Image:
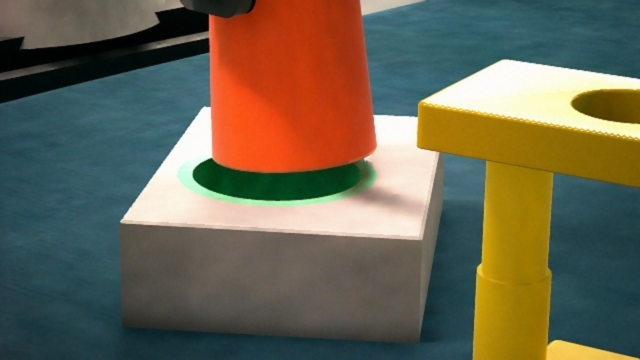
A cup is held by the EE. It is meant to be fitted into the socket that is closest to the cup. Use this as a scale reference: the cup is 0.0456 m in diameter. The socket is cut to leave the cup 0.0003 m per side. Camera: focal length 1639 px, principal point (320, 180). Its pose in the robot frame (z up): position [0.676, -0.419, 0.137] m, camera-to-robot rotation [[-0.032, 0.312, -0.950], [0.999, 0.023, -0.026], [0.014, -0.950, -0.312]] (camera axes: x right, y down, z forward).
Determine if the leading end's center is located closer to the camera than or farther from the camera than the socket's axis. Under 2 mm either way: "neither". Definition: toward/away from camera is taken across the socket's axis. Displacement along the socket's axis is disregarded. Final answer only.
farther
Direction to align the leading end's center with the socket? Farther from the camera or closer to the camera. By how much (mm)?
closer, 5.9 mm
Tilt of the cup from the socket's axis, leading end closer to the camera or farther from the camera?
closer
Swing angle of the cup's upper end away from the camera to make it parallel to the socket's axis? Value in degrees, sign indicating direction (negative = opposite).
-3
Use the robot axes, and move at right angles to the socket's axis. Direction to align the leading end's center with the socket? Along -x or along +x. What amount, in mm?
+x, 6.1 mm
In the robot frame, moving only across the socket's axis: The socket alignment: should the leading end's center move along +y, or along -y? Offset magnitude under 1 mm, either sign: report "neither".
-y
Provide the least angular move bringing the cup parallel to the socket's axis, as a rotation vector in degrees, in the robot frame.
[-4, 3, 0]
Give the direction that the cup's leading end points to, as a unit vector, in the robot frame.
[0.05, 0.08, -1.00]
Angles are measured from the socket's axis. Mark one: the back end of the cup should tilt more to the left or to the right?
right
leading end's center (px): (294, 151)
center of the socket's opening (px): (277, 173)
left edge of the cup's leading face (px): (212, 156)
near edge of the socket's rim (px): (276, 200)
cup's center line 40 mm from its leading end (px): (285, 7)
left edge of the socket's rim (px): (192, 172)
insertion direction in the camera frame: [-0.01, 0.95, 0.31]
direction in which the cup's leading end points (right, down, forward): [0.06, 0.96, 0.26]
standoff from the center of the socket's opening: 4.6 mm
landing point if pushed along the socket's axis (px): (294, 167)
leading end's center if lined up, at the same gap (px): (277, 157)
